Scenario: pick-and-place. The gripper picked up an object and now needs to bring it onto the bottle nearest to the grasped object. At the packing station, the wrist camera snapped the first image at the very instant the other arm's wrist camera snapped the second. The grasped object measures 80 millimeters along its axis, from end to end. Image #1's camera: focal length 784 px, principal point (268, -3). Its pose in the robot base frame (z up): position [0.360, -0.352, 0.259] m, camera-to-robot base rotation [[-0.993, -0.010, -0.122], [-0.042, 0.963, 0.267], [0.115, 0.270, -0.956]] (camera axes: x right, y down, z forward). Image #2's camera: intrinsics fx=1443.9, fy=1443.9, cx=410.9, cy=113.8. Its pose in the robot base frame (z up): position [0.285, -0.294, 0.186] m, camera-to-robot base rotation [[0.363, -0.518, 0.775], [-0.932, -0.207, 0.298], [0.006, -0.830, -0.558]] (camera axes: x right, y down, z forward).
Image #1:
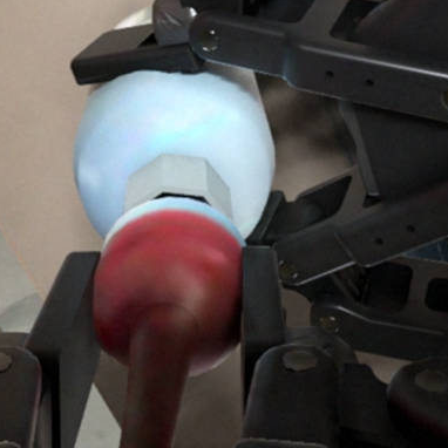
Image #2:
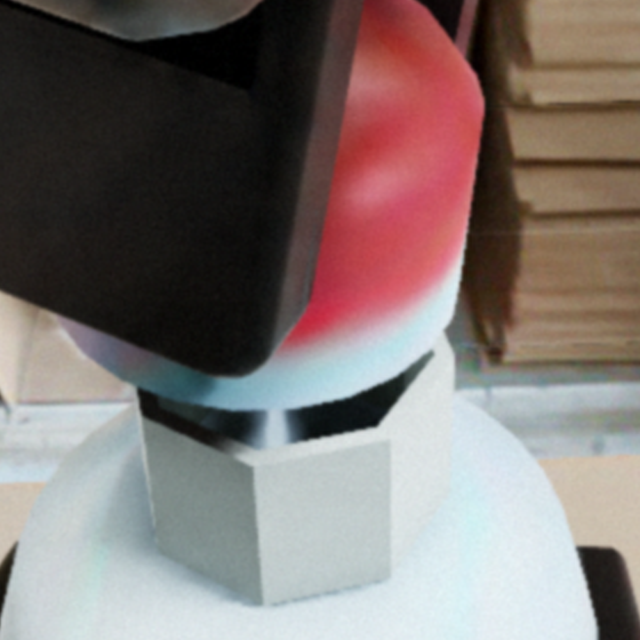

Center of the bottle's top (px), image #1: (175, 237)
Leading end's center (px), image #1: (175, 263)
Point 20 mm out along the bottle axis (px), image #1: (175, 296)
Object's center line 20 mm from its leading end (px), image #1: (166, 321)
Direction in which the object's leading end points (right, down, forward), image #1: [-0.04, -0.19, 0.98]
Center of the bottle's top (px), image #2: (287, 339)
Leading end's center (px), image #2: (258, 269)
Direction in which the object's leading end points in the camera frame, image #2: [-0.11, 0.85, 0.51]
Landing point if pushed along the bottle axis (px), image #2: (262, 332)
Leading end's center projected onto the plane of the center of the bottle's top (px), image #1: (175, 246)

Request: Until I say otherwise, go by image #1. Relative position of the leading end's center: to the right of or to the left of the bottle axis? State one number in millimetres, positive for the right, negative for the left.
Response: 0.0

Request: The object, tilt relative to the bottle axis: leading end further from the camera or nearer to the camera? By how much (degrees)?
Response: 4 degrees further

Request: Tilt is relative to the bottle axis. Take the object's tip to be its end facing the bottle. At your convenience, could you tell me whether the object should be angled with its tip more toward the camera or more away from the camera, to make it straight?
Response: Toward

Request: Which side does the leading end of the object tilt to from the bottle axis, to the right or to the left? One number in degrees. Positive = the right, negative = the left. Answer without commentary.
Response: 5

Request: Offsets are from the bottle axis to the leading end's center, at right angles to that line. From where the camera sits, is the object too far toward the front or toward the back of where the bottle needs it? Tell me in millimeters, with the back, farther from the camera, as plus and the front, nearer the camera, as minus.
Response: +2.1 mm

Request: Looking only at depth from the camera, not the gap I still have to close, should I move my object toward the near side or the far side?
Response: Toward the near side.
